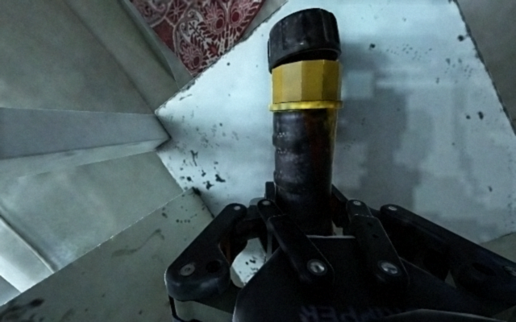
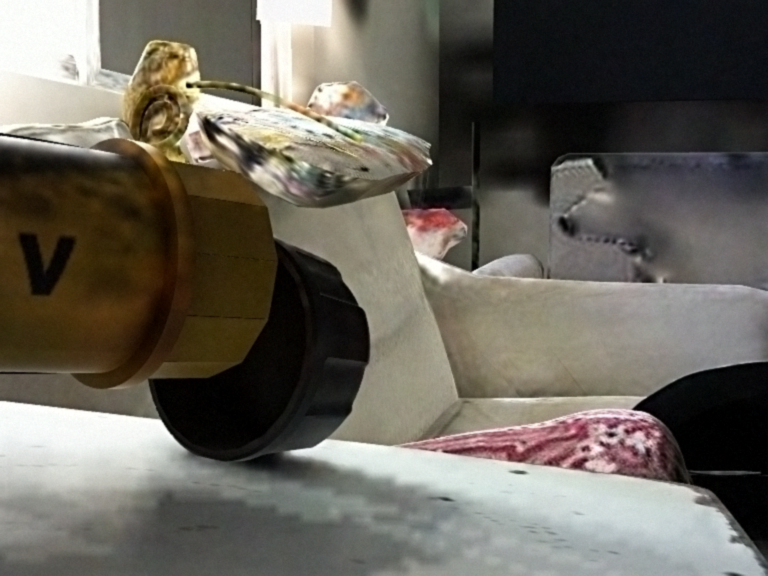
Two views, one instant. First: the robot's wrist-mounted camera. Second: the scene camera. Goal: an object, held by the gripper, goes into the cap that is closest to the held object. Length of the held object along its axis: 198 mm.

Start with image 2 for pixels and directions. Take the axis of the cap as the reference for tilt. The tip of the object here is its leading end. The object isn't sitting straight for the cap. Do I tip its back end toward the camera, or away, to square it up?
Toward

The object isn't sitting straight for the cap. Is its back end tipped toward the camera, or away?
Away

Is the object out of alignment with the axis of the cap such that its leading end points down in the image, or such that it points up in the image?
Up

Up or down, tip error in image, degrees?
Up 5.5°

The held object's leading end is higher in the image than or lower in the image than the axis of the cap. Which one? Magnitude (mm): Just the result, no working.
Higher, 15.1 mm

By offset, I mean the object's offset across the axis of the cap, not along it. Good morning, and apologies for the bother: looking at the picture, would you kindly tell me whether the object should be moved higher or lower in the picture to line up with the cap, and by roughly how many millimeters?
Lower, by 15.1 mm
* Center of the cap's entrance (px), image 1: (303, 65)
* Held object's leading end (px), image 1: (305, 69)
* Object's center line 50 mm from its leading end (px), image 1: (303, 143)
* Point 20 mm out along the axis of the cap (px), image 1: (306, 92)
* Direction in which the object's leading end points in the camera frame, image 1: [-0.04, -0.97, -0.25]
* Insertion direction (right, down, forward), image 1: [-0.15, -0.98, -0.13]
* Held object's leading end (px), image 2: (208, 271)
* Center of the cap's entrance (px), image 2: (223, 343)
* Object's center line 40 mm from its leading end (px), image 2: (37, 257)
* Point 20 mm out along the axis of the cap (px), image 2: (156, 334)
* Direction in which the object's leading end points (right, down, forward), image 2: [0.67, 0.06, 0.74]
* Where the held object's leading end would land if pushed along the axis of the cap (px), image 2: (232, 277)
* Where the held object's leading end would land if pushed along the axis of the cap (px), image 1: (303, 57)
